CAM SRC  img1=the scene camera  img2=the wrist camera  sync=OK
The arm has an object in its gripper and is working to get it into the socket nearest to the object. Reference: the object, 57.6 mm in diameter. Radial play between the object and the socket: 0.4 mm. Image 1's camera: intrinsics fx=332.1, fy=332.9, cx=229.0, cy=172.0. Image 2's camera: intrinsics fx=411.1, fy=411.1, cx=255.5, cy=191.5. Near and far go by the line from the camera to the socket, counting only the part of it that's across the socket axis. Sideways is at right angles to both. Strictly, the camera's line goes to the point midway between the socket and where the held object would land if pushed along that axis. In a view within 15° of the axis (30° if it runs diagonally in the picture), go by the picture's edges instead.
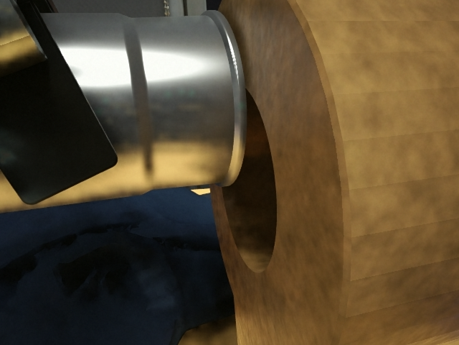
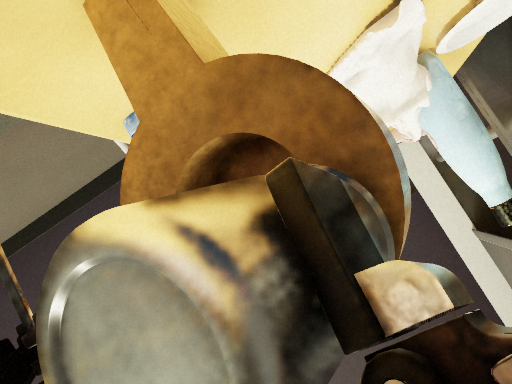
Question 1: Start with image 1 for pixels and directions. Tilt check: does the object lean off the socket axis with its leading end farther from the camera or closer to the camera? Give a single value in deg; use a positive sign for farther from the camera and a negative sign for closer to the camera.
4

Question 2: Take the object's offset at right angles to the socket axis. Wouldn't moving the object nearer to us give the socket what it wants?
Yes

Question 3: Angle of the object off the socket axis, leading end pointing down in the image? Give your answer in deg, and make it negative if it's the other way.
-1
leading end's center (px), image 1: (214, 103)
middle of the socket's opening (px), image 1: (240, 178)
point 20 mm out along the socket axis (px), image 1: (177, 186)
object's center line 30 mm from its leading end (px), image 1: (124, 109)
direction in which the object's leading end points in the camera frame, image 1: [0.94, -0.13, 0.31]
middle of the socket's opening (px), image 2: (240, 212)
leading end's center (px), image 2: (306, 248)
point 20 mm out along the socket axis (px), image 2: (214, 219)
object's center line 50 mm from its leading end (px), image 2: (232, 298)
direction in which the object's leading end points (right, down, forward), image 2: [0.45, -0.11, 0.88]
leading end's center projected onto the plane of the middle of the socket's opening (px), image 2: (309, 246)
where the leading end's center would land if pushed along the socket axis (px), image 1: (223, 102)

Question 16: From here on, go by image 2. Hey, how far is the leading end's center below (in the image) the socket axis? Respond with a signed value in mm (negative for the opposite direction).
21

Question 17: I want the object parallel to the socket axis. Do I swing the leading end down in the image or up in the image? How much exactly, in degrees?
0 degrees

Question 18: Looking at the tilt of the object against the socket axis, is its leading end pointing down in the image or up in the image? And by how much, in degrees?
0 degrees
